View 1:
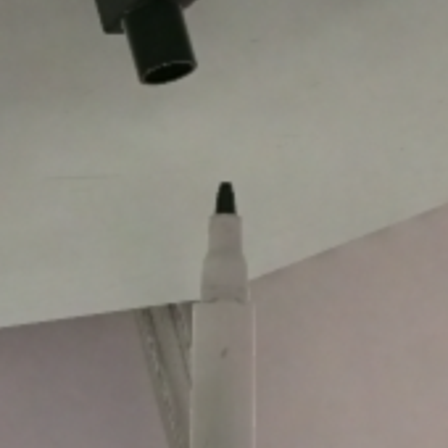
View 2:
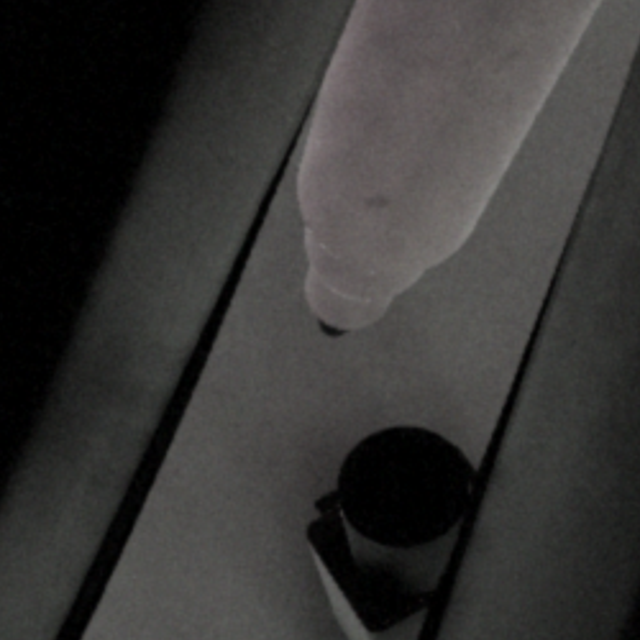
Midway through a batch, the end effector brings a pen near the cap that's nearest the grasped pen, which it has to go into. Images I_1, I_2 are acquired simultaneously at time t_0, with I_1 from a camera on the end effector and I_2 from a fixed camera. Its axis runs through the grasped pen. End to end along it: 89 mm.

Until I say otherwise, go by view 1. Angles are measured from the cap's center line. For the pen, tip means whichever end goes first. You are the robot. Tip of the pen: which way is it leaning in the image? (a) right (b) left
a

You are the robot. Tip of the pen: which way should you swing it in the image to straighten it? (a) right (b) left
b

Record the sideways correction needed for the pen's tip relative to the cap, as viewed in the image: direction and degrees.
Left, 16°

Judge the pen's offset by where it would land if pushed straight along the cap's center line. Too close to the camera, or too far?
Too far.

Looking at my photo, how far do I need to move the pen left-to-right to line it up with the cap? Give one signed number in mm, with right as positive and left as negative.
-4 mm

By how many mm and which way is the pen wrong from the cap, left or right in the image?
4 mm right

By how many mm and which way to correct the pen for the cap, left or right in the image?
4 mm left
